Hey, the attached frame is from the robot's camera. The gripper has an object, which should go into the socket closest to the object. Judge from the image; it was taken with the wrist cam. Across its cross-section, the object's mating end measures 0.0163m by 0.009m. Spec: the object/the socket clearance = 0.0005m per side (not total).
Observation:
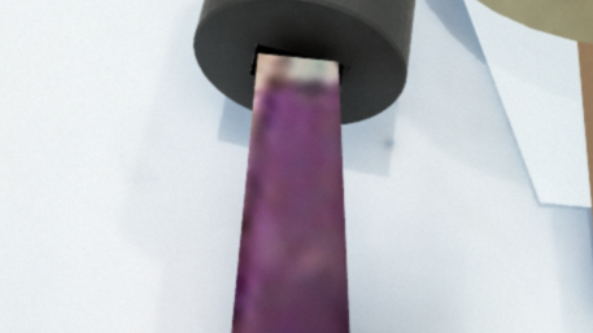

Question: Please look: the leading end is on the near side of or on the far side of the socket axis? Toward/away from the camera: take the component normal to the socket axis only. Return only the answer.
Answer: Near side
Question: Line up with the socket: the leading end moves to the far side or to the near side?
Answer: Far side
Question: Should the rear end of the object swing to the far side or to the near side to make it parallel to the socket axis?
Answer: Far side
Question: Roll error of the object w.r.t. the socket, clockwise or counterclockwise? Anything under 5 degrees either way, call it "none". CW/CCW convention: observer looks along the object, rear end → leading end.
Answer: Counterclockwise
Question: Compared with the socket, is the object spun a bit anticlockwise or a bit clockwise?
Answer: anticlockwise
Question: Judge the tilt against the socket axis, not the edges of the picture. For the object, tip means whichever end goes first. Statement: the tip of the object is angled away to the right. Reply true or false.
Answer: false
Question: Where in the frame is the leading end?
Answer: x=297, y=71
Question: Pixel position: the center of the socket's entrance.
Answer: x=299, y=70
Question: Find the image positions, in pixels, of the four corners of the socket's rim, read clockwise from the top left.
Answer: x=255, y=43, x=351, y=66, x=338, y=95, x=249, y=74
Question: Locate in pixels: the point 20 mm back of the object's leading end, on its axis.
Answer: x=294, y=171
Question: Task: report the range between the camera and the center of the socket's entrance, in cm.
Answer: 12.8 cm
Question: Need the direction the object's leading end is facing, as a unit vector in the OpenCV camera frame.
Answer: [0.01, -0.91, 0.41]
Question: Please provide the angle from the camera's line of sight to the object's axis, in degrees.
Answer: 55
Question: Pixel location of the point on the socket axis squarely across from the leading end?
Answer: x=297, y=81
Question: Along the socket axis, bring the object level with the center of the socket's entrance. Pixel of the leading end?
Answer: x=299, y=60
